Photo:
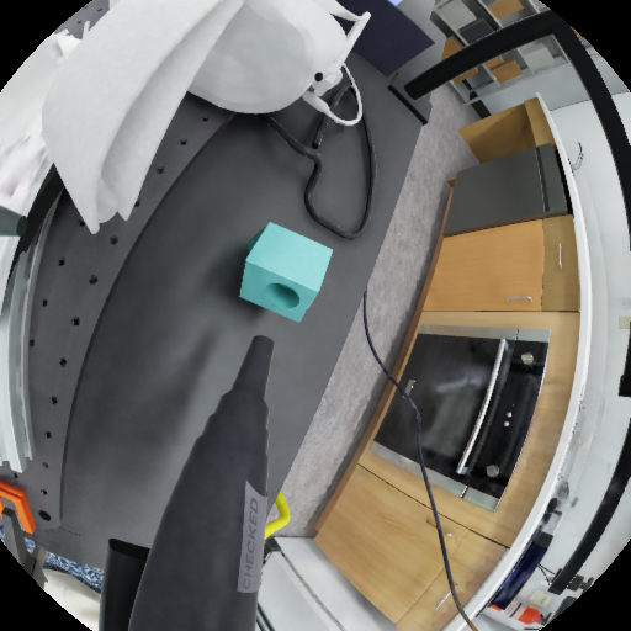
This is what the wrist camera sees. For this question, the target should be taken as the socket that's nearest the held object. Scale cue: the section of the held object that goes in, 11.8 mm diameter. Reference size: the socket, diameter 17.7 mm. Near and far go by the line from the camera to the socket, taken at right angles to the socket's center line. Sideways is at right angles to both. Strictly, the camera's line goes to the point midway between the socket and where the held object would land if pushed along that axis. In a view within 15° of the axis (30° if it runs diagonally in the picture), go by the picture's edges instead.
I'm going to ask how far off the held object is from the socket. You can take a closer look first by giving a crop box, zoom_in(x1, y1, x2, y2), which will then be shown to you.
zoom_in(150, 240, 330, 420)
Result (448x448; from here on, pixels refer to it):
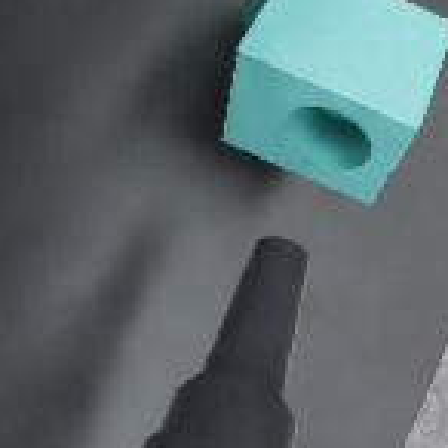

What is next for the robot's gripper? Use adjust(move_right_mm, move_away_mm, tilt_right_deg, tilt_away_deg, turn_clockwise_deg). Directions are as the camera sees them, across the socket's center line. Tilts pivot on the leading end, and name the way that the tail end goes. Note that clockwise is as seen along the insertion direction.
adjust(-0.4, -4.1, -5, 6, 0)
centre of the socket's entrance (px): (327, 139)
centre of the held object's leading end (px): (281, 253)
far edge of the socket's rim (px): (317, 162)
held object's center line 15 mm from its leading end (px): (259, 329)
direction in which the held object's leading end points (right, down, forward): [0.14, -0.77, 0.62]

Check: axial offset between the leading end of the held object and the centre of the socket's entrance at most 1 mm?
no
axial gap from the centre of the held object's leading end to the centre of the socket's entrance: 23.3 mm
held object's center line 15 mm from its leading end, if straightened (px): (250, 329)
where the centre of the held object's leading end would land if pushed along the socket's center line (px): (324, 151)
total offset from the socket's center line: 4.2 mm
